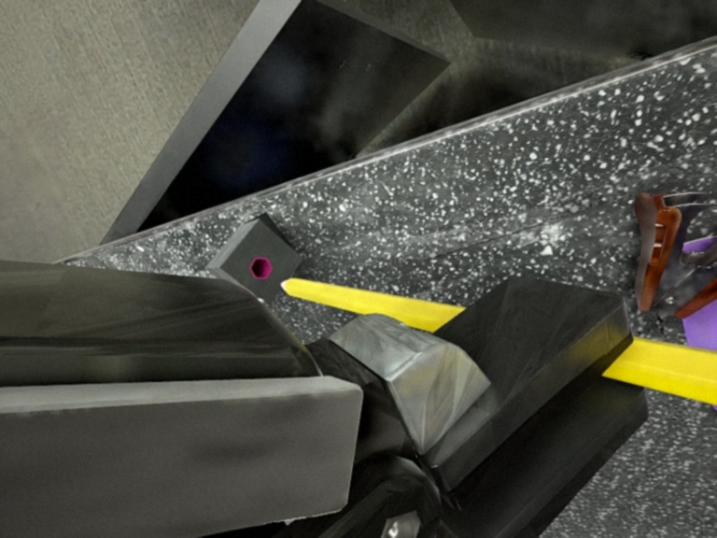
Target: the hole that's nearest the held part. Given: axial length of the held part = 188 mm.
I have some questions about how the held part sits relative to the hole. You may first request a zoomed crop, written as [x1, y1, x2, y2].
[240, 220, 350, 330]
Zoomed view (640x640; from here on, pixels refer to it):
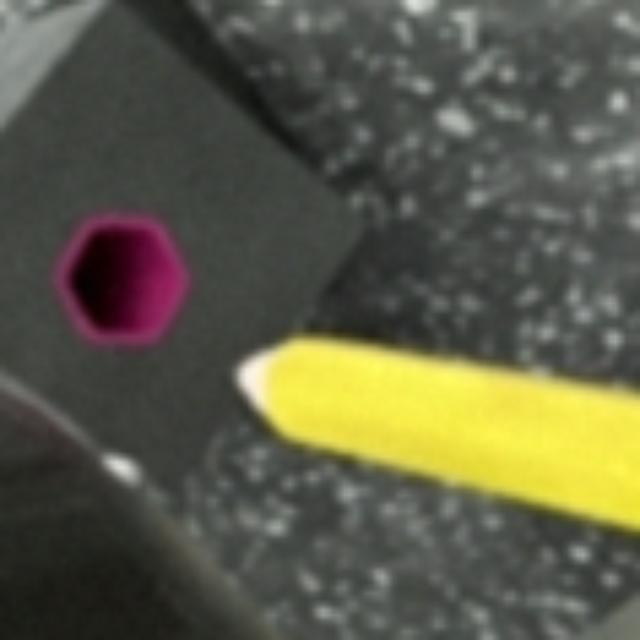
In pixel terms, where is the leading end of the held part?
(231, 371)
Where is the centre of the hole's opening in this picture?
(123, 279)
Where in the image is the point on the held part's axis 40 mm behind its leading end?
(529, 436)
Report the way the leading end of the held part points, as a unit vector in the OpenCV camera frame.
[-0.58, -0.06, 0.81]
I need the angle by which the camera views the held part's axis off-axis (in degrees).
25.2°
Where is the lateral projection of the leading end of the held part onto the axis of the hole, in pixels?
(256, 273)
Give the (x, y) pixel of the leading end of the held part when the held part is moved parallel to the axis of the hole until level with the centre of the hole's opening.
(100, 366)
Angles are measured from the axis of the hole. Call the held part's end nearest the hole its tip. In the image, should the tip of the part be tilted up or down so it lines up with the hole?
down
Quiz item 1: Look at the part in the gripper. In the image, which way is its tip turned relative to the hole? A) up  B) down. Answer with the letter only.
A
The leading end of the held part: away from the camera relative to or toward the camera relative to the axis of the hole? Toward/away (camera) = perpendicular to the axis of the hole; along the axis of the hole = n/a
toward
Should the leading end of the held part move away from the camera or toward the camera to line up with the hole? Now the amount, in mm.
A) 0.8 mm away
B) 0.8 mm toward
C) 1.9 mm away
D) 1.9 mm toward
C
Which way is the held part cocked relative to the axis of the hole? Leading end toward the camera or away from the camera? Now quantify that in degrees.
toward, 2.1°
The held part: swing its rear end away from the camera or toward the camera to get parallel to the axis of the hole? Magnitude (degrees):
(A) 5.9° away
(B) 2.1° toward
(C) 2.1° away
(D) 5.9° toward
B
